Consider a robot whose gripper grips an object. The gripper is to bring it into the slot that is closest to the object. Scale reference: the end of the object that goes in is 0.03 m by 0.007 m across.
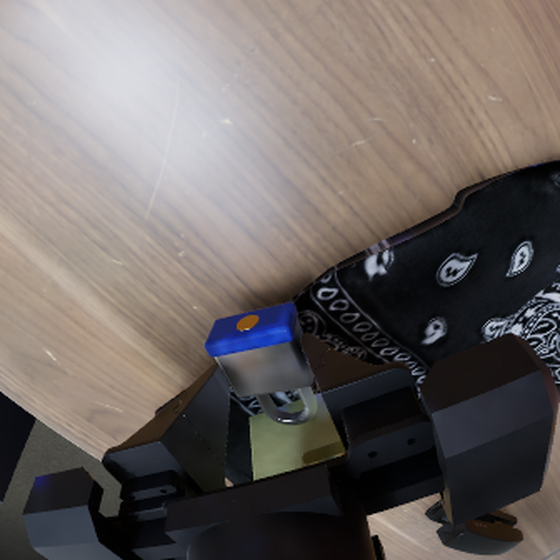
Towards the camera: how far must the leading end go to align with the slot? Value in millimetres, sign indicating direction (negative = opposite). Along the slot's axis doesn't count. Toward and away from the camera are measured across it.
+12.4
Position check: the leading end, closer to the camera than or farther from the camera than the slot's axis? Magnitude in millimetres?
12.4 mm farther
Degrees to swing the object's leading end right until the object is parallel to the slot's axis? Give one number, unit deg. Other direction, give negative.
+1
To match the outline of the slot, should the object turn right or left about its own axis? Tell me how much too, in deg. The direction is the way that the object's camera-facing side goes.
14 deg right
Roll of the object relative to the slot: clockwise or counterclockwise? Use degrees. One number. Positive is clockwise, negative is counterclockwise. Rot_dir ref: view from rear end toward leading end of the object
+14
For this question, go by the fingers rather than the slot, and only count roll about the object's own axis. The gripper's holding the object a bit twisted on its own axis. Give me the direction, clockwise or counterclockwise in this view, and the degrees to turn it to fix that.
Counterclockwise, 12°
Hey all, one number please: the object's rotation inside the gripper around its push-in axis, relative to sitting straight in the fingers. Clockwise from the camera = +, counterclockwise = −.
12°
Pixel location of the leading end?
x=298, y=422
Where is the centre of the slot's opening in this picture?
x=328, y=450
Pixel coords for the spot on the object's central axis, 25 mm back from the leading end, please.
x=282, y=391
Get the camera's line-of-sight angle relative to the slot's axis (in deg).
40
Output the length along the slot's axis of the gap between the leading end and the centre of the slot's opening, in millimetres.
18.5
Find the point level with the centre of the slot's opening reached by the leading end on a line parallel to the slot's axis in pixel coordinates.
x=309, y=442
